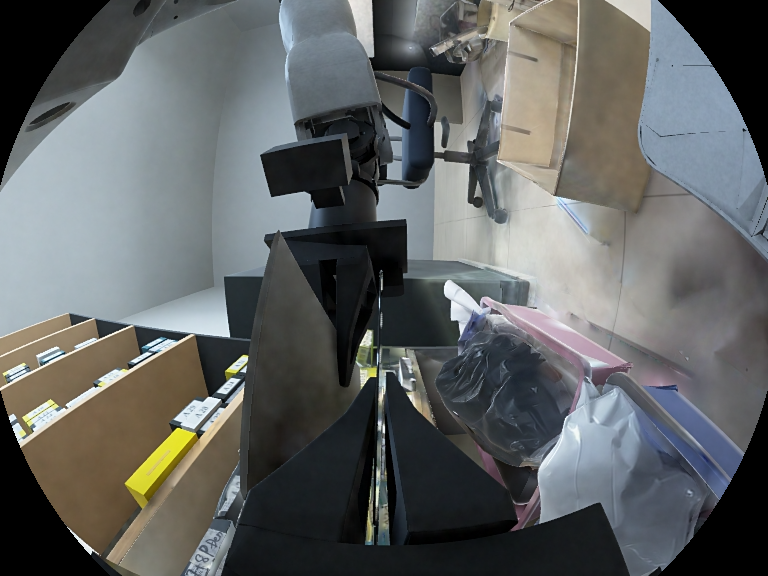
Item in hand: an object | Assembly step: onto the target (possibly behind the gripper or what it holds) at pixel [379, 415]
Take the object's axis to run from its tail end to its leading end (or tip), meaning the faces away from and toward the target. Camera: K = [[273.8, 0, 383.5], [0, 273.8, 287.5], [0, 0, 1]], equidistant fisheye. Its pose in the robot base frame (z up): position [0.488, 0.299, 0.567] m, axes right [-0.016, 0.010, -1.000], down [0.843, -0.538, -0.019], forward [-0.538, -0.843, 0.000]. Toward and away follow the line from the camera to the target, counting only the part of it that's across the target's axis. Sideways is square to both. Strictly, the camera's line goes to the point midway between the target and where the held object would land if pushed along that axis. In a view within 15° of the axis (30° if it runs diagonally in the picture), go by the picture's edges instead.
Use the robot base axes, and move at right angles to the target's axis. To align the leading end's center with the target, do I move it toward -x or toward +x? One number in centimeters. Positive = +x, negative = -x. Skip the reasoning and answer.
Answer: 0.94
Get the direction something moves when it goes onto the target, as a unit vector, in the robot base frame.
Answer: [0.00, 0.00, -1.00]
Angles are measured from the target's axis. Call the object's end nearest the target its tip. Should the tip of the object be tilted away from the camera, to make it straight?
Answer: Yes
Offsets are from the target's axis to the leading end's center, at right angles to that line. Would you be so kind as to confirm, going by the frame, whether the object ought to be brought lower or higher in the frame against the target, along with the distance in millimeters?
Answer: Lower, 9.5 mm
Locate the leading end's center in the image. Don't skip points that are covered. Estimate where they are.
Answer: [336, 397]
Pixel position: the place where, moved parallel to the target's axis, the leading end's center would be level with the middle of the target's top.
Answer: [379, 399]
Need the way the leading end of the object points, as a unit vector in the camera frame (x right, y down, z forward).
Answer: [1.00, -0.08, -0.05]
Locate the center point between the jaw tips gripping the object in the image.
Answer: [338, 385]
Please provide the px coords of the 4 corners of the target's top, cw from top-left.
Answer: [380, 258], [380, 379], [378, 469], [373, 537]
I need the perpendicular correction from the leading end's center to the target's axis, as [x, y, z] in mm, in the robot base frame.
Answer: [9.4, -1.7, 0.0]
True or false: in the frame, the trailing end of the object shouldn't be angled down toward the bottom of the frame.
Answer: True
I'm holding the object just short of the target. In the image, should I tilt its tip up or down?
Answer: Down
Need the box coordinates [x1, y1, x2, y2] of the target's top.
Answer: [373, 258, 380, 537]
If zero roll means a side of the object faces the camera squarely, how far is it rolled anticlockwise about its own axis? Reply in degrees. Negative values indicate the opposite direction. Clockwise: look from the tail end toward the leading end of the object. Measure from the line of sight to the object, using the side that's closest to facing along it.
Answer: 9
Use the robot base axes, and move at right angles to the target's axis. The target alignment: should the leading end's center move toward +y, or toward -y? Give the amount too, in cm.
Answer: Can't tell exactly from this view: probably between 1.70 cm -y and 0.80 cm +y. I'd look again from closer, or from another side.
